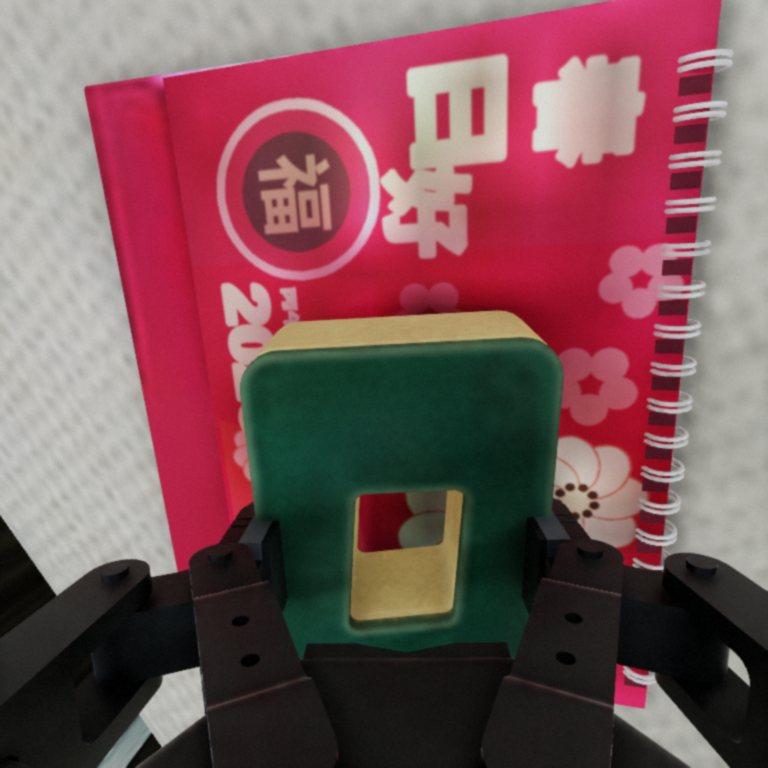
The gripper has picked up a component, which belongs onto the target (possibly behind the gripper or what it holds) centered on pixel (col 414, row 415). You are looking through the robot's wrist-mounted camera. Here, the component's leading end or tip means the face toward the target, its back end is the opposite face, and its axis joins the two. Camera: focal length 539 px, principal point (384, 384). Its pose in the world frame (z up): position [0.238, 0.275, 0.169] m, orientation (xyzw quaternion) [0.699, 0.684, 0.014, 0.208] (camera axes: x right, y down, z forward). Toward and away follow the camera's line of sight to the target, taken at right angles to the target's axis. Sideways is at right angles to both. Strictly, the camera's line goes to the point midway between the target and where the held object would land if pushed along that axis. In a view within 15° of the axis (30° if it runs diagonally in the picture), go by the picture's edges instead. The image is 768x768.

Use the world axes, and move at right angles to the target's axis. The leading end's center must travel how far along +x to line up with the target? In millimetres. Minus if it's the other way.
-20

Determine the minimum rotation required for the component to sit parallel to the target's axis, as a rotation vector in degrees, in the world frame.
[14, -2, 0]

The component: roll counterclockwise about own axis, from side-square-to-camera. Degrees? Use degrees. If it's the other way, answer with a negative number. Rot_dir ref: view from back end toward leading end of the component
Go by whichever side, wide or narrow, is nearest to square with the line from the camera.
0

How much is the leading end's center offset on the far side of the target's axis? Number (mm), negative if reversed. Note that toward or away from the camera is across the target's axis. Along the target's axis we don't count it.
+18

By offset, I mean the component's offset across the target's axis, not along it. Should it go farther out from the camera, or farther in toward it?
Farther in toward the camera, 18 mm.

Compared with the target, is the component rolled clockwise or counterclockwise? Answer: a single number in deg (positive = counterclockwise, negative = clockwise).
-2

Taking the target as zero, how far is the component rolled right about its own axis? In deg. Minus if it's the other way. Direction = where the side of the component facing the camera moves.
+2

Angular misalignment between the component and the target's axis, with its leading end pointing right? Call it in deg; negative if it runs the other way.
-13

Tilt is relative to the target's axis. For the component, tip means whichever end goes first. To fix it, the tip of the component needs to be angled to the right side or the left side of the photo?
It needs to be angled to the right side.

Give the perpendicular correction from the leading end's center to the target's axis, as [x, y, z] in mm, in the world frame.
[-19.9, 0.5, 0.0]
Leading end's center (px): (401, 500)
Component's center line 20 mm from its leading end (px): (402, 541)
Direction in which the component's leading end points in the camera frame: [0.02, -0.33, 0.94]
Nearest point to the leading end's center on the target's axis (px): (399, 439)
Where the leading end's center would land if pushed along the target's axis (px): (415, 471)
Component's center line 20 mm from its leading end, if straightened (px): (384, 539)
